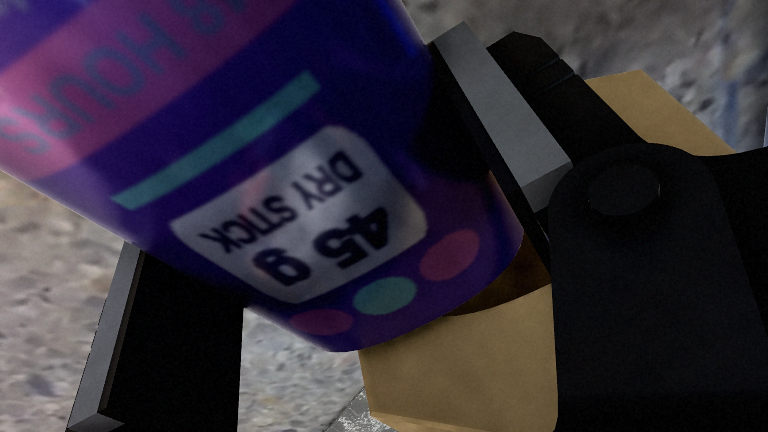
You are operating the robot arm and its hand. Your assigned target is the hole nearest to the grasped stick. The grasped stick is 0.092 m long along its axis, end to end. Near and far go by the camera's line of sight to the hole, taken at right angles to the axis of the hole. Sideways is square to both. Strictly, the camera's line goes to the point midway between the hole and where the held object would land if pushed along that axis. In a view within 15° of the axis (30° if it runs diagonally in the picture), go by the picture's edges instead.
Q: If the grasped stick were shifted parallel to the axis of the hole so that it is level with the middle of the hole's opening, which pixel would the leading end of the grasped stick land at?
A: [410, 276]

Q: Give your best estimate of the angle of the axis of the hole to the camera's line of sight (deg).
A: 37 deg

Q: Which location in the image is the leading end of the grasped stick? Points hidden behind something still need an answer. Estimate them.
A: [403, 268]

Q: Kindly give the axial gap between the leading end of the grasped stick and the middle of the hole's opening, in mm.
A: 3.6 mm

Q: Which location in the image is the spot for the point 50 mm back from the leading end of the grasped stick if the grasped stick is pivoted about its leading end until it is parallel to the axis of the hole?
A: [242, 100]

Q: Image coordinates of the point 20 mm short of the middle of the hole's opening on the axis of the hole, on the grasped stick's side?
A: [479, 168]

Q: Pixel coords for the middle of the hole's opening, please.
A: [514, 228]

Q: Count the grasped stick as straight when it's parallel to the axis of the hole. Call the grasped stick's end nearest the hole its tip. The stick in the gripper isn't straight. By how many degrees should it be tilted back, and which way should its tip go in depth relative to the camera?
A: 3°, tip toward the camera

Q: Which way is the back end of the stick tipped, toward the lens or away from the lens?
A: Toward the lens

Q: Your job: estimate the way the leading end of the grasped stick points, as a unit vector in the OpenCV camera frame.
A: [0.47, 0.50, 0.72]

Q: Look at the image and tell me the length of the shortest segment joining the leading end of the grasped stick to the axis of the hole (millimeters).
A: 23.8 mm
